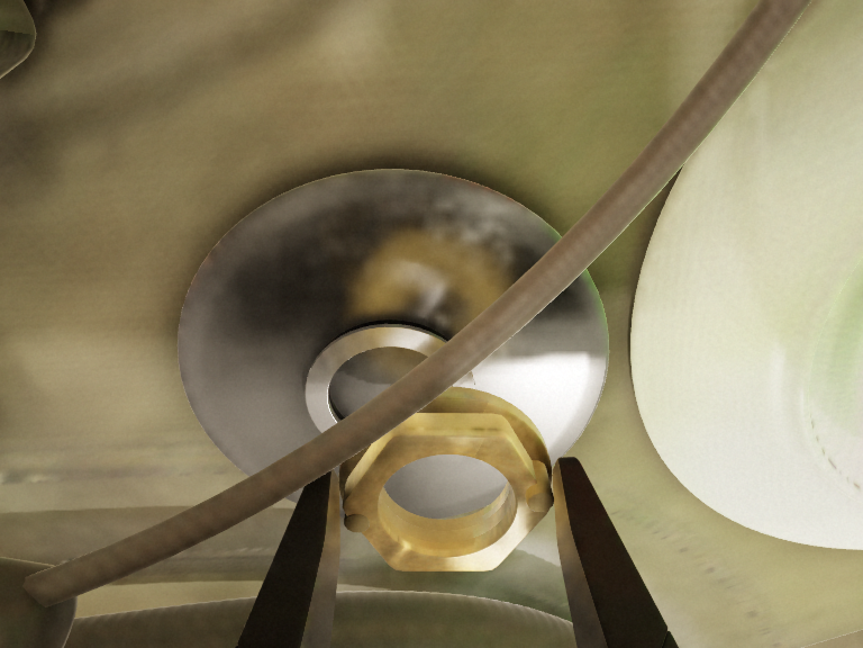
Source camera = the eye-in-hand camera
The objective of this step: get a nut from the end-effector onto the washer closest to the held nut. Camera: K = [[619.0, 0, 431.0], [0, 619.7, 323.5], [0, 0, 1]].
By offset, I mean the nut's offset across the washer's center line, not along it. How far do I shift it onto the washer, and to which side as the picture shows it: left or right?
12.6 mm to the left
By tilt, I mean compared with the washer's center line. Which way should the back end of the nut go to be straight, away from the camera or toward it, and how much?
Away from the camera, 3 degrees.
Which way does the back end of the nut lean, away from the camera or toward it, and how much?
Toward the camera, 3 degrees.
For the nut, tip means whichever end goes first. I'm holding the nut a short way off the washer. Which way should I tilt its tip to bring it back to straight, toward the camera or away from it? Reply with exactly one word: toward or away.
toward
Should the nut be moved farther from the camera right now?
Yes
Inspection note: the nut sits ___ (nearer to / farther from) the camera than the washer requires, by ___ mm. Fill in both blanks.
Nearer to, 3.1 mm
